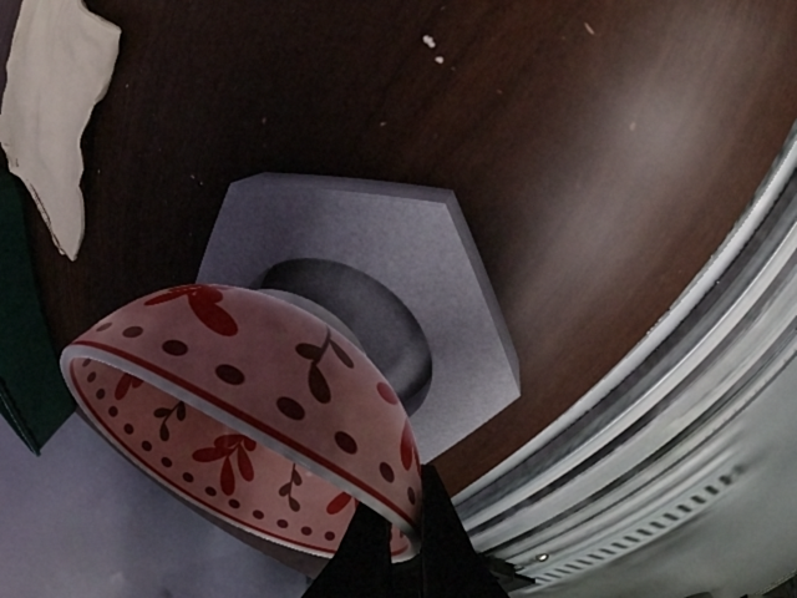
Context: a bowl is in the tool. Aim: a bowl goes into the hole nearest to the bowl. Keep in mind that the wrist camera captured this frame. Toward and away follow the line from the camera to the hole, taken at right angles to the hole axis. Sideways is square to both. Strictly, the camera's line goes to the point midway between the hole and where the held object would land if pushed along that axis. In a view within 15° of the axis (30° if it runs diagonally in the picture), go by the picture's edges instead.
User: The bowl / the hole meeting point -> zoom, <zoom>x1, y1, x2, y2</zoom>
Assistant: <zoom>150, 170, 540, 560</zoom>
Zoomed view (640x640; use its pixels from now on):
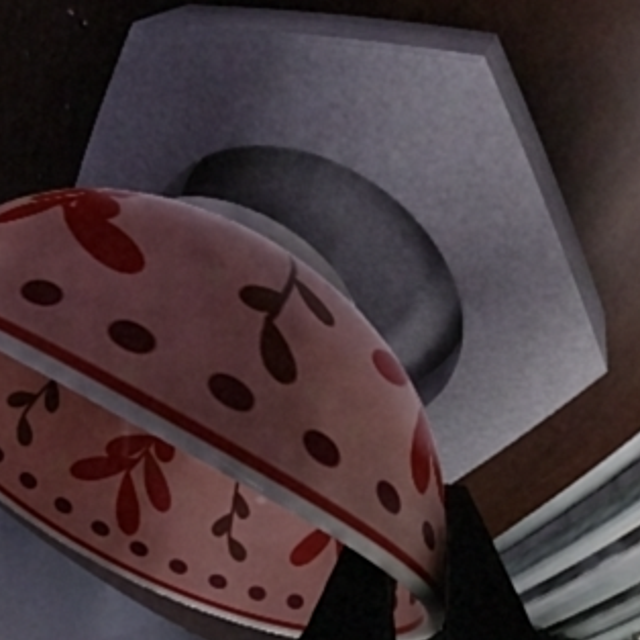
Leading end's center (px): (236, 298)
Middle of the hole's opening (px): (290, 309)
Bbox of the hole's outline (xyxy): [147, 145, 462, 430]
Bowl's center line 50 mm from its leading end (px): (131, 498)
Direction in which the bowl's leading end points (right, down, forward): [0.22, -0.62, 0.75]
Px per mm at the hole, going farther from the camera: 3.1
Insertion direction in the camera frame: [0.23, -0.45, 0.86]
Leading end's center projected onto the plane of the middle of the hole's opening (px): (251, 280)
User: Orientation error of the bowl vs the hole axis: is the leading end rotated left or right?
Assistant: Left
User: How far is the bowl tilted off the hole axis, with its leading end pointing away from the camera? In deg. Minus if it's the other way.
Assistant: -9
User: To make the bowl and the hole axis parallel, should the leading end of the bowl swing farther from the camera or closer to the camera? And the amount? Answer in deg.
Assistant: Farther, 9°
